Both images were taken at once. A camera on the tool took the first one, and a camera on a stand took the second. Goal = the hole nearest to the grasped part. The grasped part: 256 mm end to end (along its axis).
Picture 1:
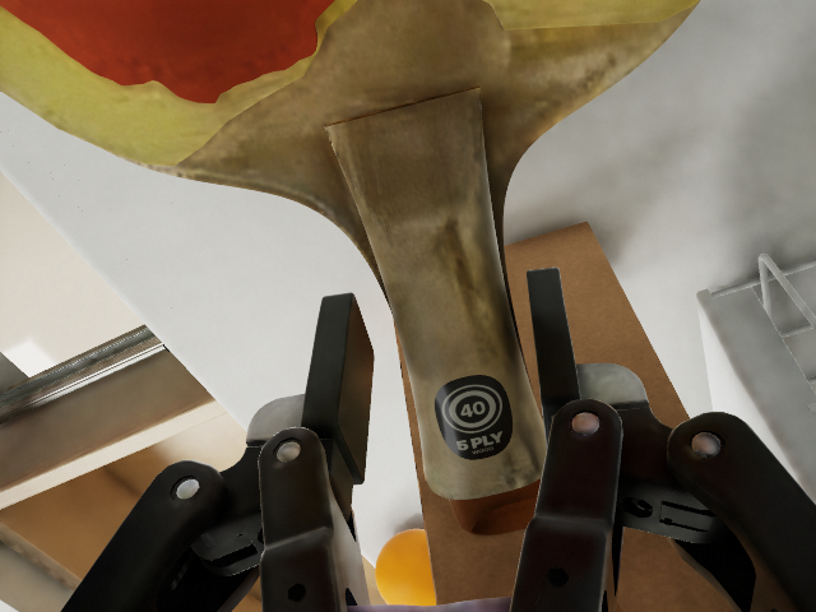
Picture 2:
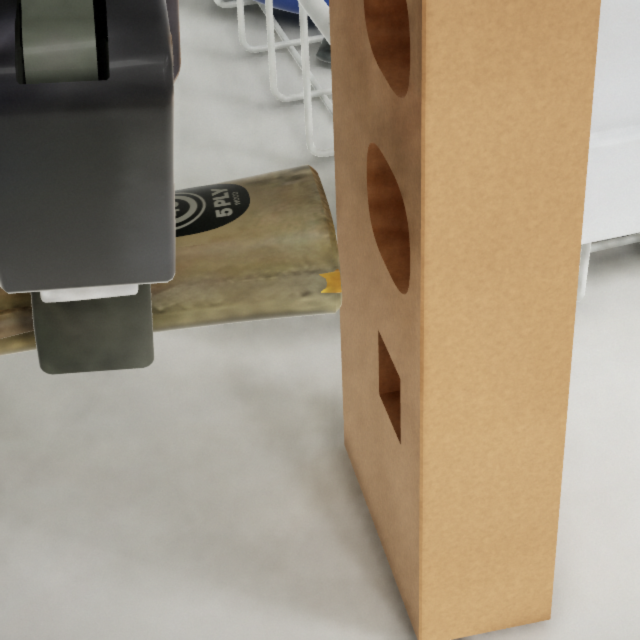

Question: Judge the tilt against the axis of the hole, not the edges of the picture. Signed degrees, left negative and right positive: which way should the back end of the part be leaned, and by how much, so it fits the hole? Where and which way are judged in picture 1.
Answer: -5°
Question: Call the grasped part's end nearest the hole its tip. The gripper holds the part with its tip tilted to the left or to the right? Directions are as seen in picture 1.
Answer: The tip is tilted to the left.
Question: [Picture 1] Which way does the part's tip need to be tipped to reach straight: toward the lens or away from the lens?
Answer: Away from the lens, by 2°.
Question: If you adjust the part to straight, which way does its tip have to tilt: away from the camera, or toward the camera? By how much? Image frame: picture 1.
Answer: Away from the camera, 2 degrees
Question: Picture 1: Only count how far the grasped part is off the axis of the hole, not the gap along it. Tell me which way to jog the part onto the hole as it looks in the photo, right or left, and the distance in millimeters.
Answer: Right, 3.9 millimeters
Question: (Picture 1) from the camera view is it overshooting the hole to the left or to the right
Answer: to the left
